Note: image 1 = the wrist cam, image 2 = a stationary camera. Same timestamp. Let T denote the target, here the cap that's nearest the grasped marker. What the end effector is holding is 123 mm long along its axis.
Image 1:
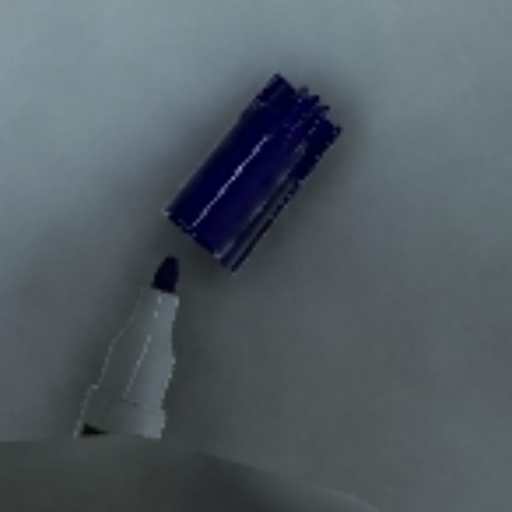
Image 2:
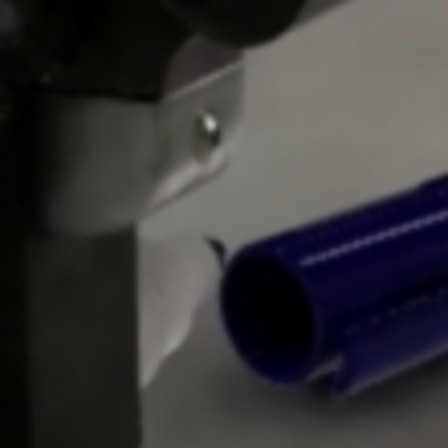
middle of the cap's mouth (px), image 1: (191, 234)
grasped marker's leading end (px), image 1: (173, 255)
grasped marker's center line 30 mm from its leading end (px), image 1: (125, 407)
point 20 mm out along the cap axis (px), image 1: (129, 310)
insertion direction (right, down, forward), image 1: [0.64, -0.76, 0.08]
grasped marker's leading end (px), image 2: (219, 249)
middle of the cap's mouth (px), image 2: (269, 315)
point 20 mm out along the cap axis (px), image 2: (128, 367)
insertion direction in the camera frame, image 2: [0.76, -0.30, 0.58]
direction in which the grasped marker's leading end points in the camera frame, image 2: [0.48, -0.30, 0.82]
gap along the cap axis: 6.1 mm
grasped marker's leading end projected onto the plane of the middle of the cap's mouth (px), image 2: (261, 234)
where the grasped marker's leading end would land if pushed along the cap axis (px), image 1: (193, 230)
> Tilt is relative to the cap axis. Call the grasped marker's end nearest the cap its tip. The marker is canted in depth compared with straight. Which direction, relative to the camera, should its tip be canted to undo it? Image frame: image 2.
Toward the camera
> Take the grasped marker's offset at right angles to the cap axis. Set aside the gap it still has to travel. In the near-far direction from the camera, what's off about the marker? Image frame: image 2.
It's too near the camera.
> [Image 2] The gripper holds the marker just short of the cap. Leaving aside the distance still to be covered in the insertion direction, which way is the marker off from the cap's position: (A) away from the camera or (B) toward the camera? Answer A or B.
B
